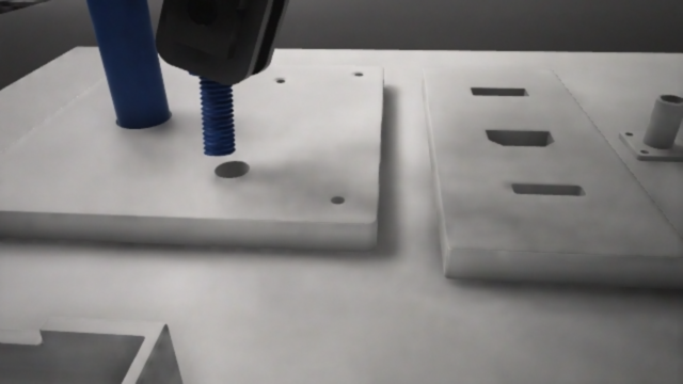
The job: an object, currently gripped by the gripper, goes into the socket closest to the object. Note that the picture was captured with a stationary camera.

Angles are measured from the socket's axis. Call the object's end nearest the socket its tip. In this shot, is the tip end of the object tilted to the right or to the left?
It's tilted to the left.
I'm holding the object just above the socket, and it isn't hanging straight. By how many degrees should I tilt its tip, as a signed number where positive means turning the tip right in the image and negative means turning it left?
5.1°
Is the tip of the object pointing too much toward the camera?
Yes
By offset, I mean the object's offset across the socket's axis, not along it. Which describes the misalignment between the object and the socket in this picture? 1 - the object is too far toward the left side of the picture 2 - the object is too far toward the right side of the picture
1
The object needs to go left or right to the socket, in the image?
Right
